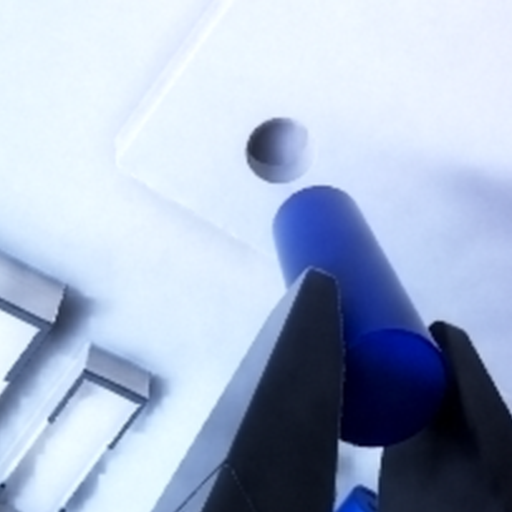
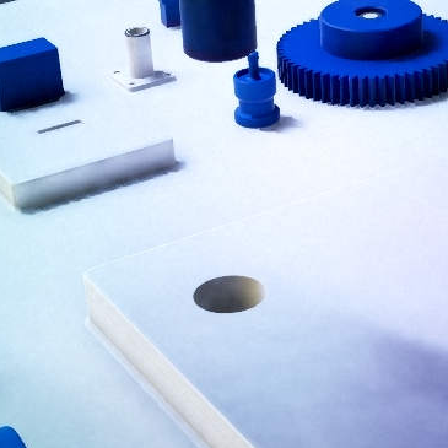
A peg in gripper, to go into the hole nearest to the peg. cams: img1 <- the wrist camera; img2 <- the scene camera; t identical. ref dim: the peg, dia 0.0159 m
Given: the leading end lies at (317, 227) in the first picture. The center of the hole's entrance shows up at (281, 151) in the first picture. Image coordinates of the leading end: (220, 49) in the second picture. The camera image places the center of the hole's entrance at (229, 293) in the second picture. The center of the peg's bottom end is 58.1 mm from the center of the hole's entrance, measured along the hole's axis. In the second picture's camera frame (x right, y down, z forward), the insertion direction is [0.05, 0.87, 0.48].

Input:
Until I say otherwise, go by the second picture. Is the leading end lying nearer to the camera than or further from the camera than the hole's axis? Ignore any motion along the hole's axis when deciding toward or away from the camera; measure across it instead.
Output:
Further
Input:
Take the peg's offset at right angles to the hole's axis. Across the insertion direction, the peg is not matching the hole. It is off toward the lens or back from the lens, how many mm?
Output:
Back from the lens, 4 mm.
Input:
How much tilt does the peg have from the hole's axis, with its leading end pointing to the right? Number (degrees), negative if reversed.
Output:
-1
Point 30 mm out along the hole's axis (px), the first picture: (296, 196)
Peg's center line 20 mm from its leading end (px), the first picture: (338, 279)
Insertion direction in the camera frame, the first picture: [-0.23, -0.28, 0.93]
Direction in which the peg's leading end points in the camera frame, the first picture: [-0.24, -0.27, 0.93]
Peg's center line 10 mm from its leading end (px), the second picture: (217, 5)
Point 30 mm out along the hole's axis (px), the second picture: (219, 176)
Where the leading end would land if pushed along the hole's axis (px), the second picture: (240, 283)
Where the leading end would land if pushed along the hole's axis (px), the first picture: (282, 131)
